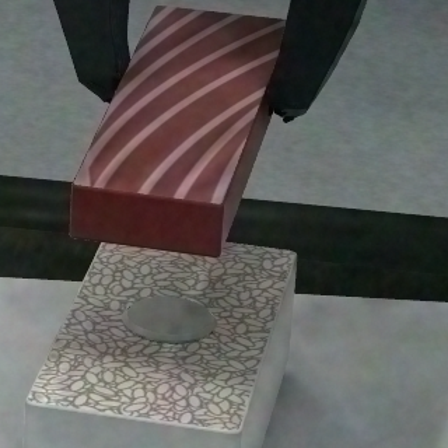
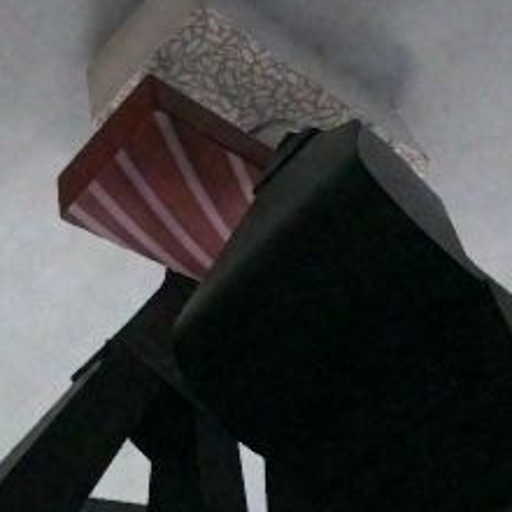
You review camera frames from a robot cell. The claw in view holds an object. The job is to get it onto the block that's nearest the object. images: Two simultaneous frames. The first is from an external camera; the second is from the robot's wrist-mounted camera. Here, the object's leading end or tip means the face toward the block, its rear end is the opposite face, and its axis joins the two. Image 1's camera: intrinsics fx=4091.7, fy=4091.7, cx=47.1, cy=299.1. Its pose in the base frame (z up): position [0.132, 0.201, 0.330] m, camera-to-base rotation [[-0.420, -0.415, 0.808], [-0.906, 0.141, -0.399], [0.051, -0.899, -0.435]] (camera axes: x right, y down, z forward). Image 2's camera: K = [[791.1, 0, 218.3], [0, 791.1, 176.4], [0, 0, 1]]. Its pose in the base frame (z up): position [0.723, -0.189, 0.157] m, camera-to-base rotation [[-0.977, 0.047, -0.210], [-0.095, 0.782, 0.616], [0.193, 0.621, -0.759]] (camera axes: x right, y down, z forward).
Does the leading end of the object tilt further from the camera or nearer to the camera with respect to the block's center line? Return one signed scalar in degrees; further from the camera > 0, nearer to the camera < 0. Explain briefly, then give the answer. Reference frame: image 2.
If it were straight, the object would be seen about 45° from end-on
It's seen about 46° from end-on
Its rear end leans 46 - 45 = 1° further from the camera, so its leading end points nearer to the camera
Answer: -1
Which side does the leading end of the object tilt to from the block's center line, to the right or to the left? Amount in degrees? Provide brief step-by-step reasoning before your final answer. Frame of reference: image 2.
Leading end at (270, 219)
10 mm back along its center line: (285, 259)
If it were straight, that would be at (284, 258)
The difference has a component of 0.4 px to the right
At about 5.86 px/mm, that's 0.4 / 5.86 = 0.1 mm
Its rear end leans asin(0.1 / 10) = 1° that way, so its leading end points to the left
Answer: Left, 1 degree
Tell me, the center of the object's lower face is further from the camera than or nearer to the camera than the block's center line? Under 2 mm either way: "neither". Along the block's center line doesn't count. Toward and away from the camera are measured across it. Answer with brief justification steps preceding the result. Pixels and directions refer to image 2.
Image 2: leading end at (270, 219), block at (275, 153)
Image 1: leading end at (183, 151), block at (169, 315)
Let g be the gap along the axis, d the offset away from image 2's camera, and s the offset to the right in image 2
s ≈ -5.6 mm
In image 2 it looks 10.7 mm out along the axis: 0.65 g + 0.76 d + 0.02 s = 10.7
In image 1 it looks 27.5 mm out along the axis: 0.9 g - 0.35 d - 0.27 s = 27.5
Solving: g = 25.8 mm, d = -7.9 mm
Answer: Nearer
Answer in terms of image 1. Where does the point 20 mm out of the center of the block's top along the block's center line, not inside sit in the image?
(177, 207)
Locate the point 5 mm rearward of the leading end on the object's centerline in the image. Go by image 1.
(185, 124)
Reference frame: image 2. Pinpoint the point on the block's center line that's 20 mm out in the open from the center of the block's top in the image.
(301, 216)
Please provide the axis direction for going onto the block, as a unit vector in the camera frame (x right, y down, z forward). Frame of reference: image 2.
[-0.19, -0.62, 0.76]
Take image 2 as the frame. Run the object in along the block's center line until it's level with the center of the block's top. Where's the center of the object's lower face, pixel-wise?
(239, 136)
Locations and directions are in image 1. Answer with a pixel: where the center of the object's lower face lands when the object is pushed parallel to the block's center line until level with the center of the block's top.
(173, 290)
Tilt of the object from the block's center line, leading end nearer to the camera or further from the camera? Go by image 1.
Further
